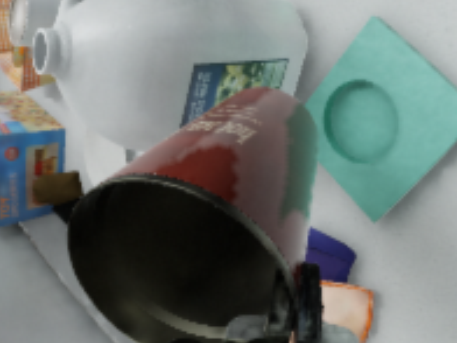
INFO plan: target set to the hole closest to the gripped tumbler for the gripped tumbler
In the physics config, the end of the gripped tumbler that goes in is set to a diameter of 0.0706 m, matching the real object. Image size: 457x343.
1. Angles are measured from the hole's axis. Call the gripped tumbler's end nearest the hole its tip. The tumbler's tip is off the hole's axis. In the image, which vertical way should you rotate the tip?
Down

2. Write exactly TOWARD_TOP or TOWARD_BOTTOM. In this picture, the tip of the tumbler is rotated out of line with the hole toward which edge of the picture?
TOWARD_TOP

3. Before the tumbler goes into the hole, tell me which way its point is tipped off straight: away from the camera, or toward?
Away

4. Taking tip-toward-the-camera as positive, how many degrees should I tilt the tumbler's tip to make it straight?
20 degrees

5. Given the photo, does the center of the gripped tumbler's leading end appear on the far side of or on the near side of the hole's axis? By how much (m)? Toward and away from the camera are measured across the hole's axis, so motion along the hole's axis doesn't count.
Can't tell exactly from this view: somewhere between 0.005 m to the near side and 0.006 m to the far side. A closer look or another angle would help.
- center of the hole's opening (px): (359, 121)
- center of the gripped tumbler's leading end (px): (265, 139)
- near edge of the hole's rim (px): (398, 114)
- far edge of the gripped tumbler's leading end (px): (218, 154)
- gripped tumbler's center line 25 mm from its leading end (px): (254, 155)
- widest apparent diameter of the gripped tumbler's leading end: 109 px
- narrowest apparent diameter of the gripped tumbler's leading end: 97 px
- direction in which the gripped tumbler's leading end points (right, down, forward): [0.18, -0.34, 0.92]
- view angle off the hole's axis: 26°
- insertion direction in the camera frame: [0.56, -0.09, 0.82]

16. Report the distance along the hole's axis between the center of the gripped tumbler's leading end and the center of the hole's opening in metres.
Unclear from this far: roughly 0.120 to 0.159 m. A closer look would settle it.
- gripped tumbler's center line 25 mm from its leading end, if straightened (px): (238, 144)
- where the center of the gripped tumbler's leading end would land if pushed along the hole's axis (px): (360, 120)
